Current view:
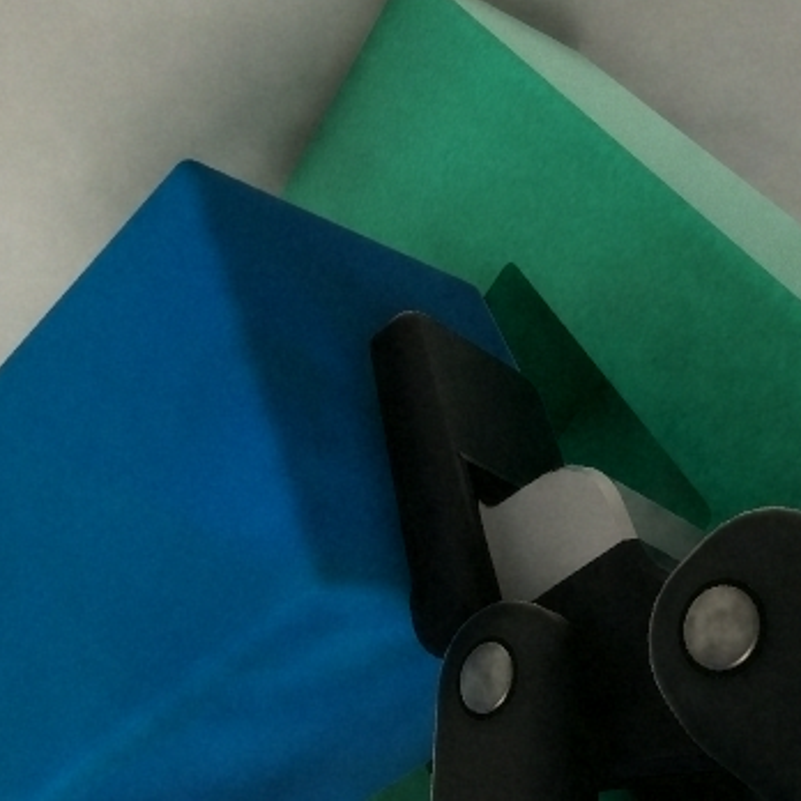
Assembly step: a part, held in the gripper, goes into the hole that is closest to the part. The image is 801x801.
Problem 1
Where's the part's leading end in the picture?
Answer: (413, 543)
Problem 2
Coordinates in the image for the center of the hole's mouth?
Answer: (482, 521)
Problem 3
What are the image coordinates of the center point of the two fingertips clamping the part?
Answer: (295, 476)
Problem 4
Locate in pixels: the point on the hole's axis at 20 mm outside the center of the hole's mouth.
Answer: (357, 492)
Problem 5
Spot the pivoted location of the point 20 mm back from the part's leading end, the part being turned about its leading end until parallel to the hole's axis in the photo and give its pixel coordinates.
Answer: (280, 514)
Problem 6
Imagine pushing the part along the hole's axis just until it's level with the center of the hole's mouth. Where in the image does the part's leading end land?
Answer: (464, 553)
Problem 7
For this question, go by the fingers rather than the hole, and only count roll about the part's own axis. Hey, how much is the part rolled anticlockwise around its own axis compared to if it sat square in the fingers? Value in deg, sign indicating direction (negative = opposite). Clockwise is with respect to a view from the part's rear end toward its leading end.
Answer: -1
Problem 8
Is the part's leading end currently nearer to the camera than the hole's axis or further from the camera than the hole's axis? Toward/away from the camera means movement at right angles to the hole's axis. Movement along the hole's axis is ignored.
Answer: further
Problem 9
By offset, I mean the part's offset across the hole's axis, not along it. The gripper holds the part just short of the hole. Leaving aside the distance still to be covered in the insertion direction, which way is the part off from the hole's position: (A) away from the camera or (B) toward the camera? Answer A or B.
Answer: A
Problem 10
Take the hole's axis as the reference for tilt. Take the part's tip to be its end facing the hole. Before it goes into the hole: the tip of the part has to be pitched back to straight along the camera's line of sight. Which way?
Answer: Toward the lens
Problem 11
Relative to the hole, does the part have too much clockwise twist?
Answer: Yes.
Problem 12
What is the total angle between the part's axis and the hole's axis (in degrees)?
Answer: 13 deg
